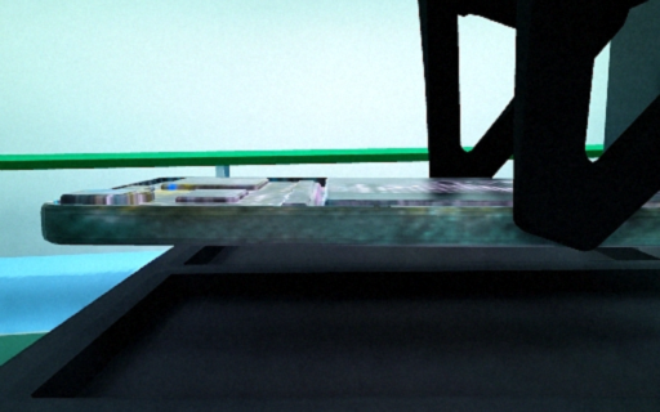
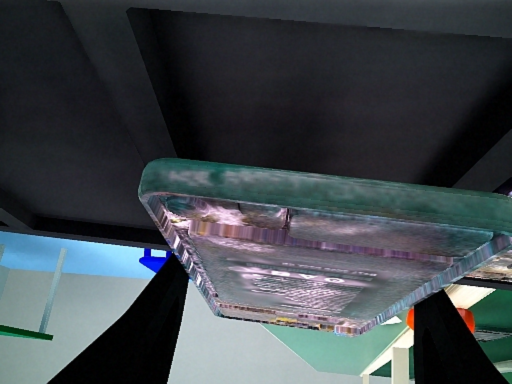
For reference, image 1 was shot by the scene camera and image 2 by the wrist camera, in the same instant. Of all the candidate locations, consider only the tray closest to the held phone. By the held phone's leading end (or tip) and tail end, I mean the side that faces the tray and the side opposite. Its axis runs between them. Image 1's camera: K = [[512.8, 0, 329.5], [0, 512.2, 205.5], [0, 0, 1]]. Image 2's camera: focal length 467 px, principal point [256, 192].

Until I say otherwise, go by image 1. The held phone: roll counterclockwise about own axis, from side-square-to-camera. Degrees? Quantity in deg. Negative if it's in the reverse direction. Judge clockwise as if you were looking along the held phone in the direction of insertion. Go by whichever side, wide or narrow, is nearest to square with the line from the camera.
12.2

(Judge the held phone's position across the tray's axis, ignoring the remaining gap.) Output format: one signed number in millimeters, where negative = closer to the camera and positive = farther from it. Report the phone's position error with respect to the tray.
-2

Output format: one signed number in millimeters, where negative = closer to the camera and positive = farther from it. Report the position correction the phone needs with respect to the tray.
2

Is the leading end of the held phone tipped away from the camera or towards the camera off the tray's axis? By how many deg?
Towards, 1.4°

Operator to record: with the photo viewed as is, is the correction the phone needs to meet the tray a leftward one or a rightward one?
Rightward

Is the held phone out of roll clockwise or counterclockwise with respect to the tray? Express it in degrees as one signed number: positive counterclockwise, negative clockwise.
1.0

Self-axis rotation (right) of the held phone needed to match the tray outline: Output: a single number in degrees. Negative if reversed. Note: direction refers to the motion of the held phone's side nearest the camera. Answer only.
-1.0
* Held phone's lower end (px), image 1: [437, 217]
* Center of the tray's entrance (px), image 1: [457, 316]
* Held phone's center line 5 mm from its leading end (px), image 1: [438, 197]
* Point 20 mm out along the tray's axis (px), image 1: [459, 242]
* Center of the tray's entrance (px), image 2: [305, 197]
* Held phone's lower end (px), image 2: [300, 274]
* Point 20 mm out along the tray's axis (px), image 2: [301, 251]
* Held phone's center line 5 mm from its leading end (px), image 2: [299, 288]
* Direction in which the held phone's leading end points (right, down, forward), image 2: [0.13, -0.91, 0.39]
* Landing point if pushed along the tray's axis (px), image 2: [305, 203]
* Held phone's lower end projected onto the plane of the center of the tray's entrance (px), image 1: [435, 317]
